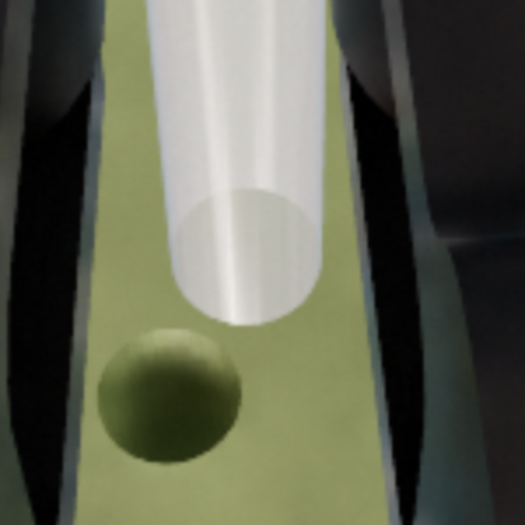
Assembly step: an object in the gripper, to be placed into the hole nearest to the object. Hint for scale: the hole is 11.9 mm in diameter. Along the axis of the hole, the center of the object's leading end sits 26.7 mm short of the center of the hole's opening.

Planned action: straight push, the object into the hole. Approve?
Not yet. Tilt the object's rear end 3° left, pivoting on its leading end. Shift the object 8.1 mm left and 2.1 mm away from the camera. Then guide it straight in.
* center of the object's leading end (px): [246, 255]
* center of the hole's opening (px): [168, 395]
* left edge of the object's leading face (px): [172, 269]
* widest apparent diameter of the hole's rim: 145 px
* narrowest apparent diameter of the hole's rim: 133 px
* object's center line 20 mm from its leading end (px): [241, 125]
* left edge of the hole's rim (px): [97, 410]
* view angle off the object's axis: 26°
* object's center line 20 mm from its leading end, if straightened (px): [224, 124]
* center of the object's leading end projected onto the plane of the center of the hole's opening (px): [270, 398]
